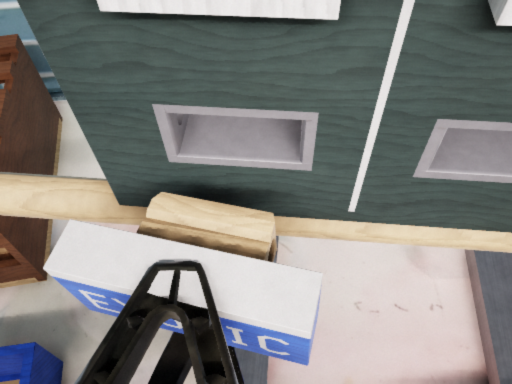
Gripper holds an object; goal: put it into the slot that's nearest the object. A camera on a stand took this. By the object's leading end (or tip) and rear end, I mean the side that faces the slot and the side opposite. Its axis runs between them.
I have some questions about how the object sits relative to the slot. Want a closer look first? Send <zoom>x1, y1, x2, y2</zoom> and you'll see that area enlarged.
<zoom>90, 30, 380, 320</zoom>
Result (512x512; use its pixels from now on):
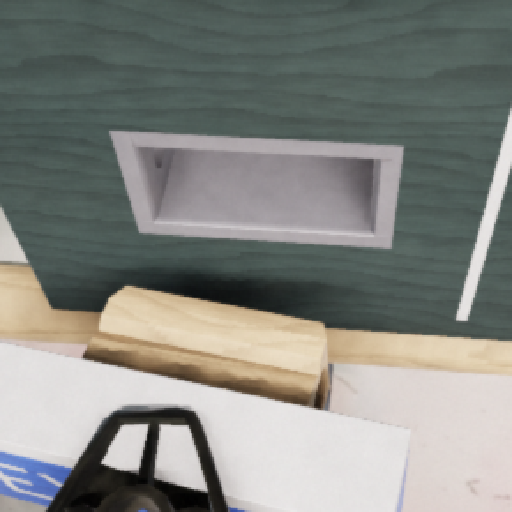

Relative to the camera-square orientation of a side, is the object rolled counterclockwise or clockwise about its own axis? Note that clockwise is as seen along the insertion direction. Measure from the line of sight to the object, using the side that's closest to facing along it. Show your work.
Across its leading end, its midline runs from (133, 306) to (328, 344)
Square to the camera, that would run from (130, 290) to (325, 358)
So it's rolled about 18° counterclockwise
Answer: Counterclockwise

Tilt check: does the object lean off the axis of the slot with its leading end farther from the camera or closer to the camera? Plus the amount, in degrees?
Closer, 3 deg

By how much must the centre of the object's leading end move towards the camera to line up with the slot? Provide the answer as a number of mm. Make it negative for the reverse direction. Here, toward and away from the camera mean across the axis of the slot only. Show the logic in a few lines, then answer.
Leading end at (228, 324), slot at (259, 193)
Gap along the axis ≈ 19.3 mm
Pushed straight in, it lands at (242, 242)
Its miss has a component of 51.6 px farther from the camera
Scale that way ≈ 3.27 px/mm
Offset = 51.6 / 3.27 = 15.8 mm
Answer: 15.8

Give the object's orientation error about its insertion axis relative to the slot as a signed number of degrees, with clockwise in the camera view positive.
-3°

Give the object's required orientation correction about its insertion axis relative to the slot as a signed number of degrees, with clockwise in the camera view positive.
3°
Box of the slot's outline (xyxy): [136, 147, 378, 234]
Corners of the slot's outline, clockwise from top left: (136, 147), (378, 160), (372, 234), (155, 221)
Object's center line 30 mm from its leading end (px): (174, 476)
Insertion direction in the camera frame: [0.10, -0.82, 0.56]
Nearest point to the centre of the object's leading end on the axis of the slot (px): (245, 279)
